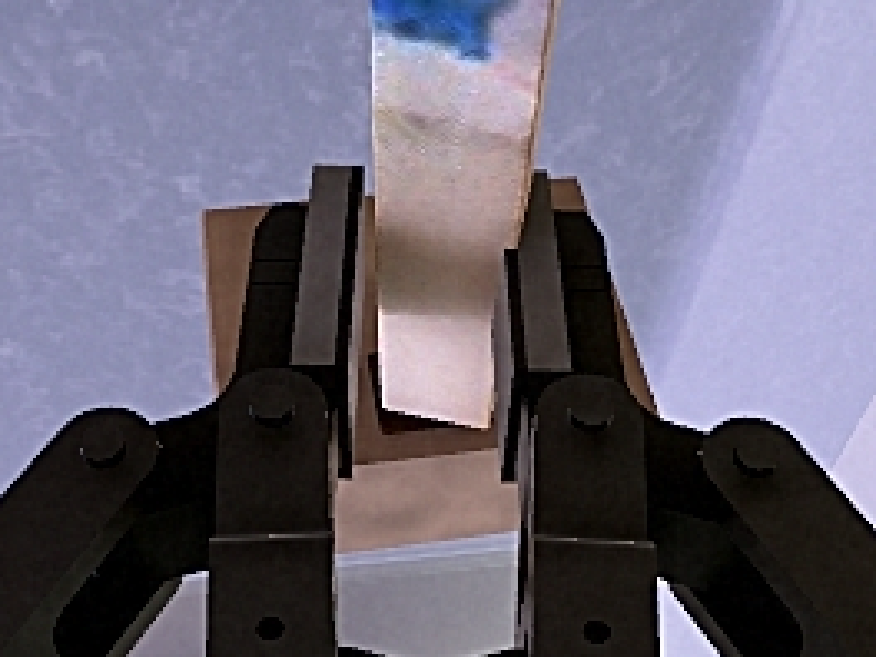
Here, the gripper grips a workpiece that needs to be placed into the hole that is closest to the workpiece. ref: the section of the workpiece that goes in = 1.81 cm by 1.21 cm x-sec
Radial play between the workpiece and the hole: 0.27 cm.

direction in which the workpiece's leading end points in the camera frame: [-0.08, 0.45, 0.89]
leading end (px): (441, 387)
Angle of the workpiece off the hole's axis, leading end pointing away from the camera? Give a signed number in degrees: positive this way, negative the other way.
+14
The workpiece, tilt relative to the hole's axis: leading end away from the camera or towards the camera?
away
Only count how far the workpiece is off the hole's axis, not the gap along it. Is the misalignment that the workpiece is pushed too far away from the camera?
No
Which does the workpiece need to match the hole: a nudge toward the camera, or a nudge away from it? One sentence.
It needs a nudge away from the camera.
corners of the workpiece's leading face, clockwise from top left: (396, 345), (502, 366), (488, 431), (380, 409)
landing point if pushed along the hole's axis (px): (441, 399)
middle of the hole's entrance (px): (442, 385)
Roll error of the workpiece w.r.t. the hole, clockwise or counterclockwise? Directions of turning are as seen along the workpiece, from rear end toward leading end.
clockwise
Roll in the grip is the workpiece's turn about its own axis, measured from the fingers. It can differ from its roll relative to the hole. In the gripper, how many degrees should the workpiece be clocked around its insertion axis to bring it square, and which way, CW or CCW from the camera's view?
11° CCW
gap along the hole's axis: 2.9 mm
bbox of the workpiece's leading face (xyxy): [380, 345, 502, 431]
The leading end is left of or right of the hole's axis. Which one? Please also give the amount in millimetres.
left, 0.1 mm
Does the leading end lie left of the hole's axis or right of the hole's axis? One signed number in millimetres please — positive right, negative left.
-0.1
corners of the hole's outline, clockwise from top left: (366, 353), (500, 339), (522, 418), (381, 435)
